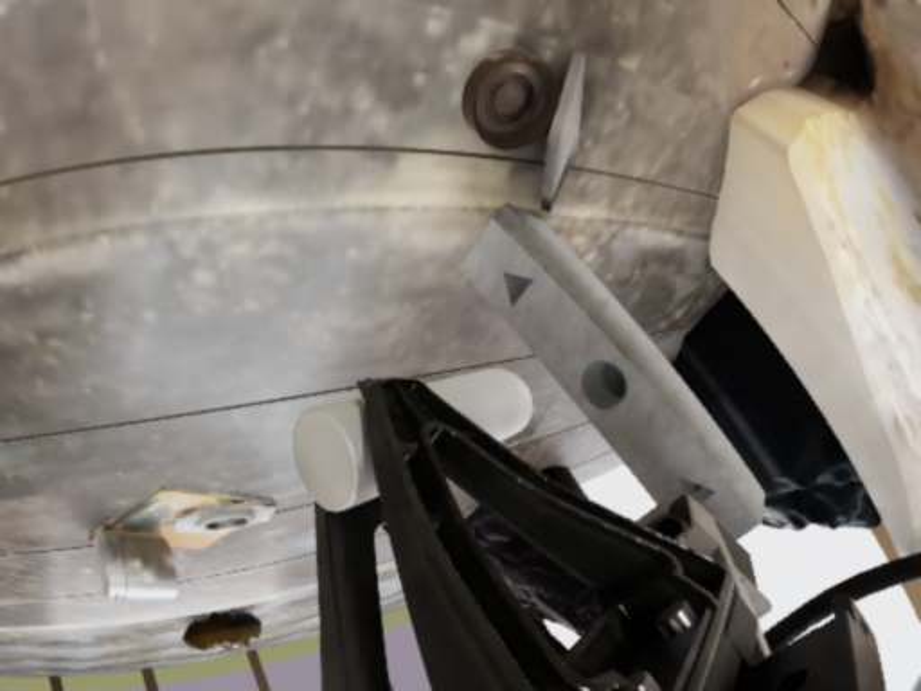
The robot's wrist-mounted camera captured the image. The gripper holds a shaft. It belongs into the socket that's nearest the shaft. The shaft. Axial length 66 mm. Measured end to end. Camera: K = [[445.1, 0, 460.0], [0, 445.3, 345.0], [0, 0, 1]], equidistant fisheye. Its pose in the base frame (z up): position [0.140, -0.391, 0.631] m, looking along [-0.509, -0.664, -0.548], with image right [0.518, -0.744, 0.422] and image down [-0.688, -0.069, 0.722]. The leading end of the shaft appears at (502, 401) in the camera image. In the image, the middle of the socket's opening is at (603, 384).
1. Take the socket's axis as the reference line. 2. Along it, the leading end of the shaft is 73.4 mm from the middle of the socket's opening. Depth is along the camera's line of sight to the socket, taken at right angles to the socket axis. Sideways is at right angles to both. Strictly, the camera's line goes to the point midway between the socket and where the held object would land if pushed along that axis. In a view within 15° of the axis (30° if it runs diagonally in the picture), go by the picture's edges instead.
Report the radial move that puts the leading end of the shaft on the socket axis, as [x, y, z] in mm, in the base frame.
[-2.7, -1.4, 6.6]
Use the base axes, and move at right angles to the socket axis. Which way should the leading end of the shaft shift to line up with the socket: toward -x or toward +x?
-x
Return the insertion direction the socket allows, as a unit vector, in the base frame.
[0.00, -0.98, -0.21]
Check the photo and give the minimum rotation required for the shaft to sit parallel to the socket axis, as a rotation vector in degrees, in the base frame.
[-3, -1, 6]
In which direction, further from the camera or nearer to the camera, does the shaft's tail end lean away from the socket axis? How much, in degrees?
6.4° nearer
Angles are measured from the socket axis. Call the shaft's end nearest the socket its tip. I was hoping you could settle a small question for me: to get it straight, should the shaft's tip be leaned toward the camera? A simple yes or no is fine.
Yes
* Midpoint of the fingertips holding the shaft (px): (364, 422)
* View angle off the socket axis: 23.6°
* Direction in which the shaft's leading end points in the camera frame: [0.55, -0.05, 0.83]
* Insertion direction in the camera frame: [0.64, -0.09, 0.76]
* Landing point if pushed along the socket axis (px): (597, 369)
